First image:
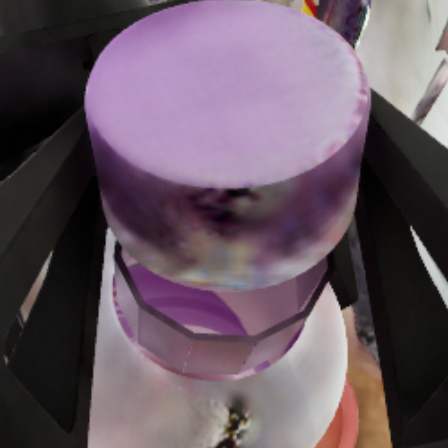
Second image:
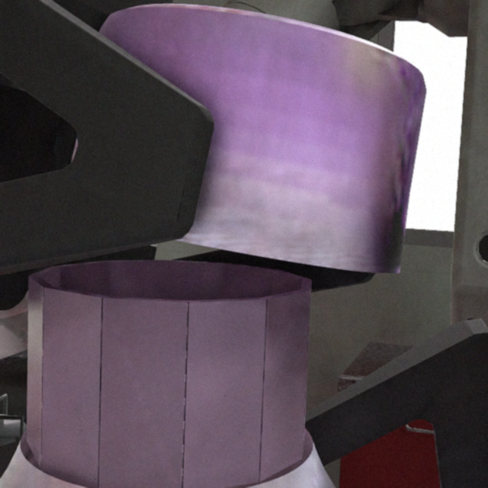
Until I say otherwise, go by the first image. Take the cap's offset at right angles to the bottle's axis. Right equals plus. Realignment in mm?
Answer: 2 mm

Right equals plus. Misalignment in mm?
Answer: -2 mm

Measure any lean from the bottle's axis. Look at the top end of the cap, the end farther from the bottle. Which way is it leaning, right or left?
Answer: Left

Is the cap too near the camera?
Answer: No

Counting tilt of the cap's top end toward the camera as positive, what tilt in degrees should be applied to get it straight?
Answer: 3.1°
